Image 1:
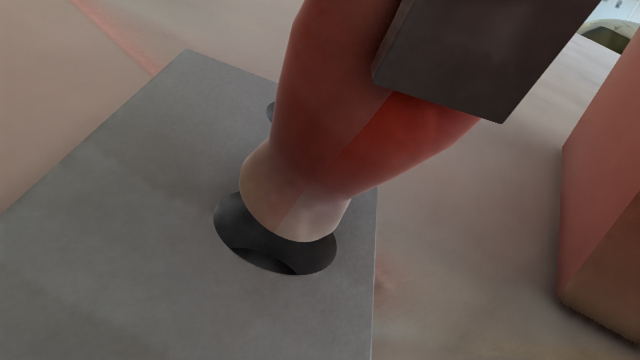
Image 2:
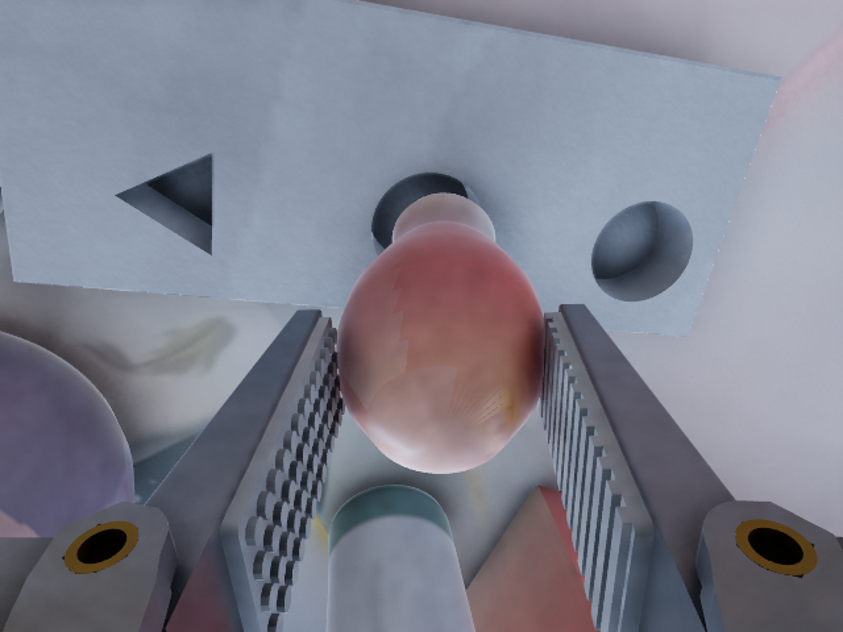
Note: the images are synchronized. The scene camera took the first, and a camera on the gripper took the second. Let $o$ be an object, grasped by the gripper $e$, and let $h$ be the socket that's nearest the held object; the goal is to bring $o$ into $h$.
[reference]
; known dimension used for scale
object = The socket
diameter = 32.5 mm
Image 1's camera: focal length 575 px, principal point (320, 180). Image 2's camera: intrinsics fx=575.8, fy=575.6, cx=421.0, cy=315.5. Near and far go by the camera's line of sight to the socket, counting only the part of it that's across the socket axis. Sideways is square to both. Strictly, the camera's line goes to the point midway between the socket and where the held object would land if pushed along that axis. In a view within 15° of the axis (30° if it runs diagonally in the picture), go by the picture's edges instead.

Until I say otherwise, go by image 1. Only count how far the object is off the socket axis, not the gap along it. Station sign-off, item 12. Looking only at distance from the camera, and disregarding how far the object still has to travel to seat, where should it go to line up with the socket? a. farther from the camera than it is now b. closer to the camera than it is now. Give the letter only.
b

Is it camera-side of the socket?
No.

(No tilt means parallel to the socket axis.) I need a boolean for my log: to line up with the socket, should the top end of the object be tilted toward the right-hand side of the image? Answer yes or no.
no

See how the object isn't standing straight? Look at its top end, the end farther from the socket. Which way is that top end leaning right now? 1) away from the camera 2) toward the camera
2

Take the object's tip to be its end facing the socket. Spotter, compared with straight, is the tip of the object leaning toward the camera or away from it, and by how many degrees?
Away from the camera, 7.8°

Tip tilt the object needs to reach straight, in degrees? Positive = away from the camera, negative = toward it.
-7.8°
